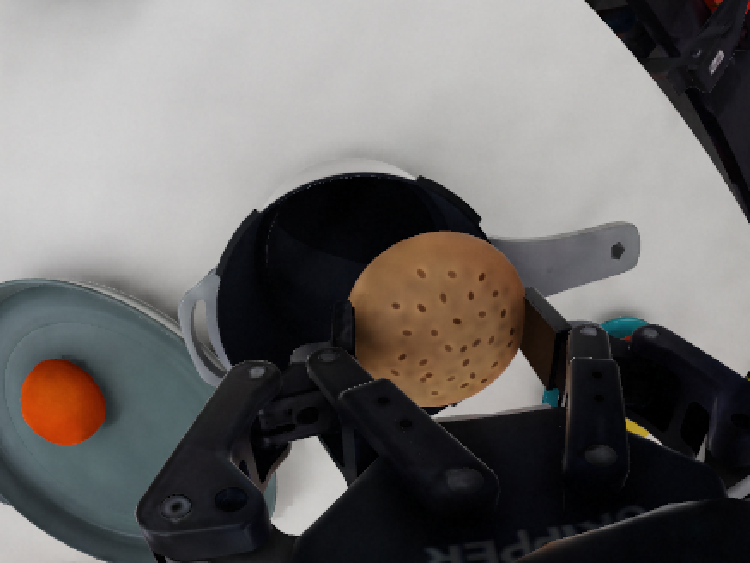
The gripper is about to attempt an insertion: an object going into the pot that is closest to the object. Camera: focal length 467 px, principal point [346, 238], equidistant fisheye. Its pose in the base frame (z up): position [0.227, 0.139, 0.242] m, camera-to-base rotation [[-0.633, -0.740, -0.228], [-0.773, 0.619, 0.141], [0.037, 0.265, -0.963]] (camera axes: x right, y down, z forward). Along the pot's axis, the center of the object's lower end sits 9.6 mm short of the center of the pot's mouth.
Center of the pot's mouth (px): [363, 320]
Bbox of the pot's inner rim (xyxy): [221, 176, 500, 431]
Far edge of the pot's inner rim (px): [402, 426]
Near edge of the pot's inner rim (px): [314, 184]
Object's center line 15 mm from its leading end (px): [442, 339]
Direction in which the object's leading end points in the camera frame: [0.02, -0.30, 0.95]
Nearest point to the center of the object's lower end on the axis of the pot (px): [365, 332]
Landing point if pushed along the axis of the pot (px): [430, 308]
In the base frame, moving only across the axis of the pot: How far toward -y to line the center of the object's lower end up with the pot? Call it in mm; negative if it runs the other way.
-22.8
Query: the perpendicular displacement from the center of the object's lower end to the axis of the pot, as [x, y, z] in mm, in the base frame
[12.9, 22.8, 0.0]
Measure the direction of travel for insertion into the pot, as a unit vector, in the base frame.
[0.00, 0.00, -1.00]
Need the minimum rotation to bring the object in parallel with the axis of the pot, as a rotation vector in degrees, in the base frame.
[4, 0, 0]
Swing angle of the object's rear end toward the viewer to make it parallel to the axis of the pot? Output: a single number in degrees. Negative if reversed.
1.1
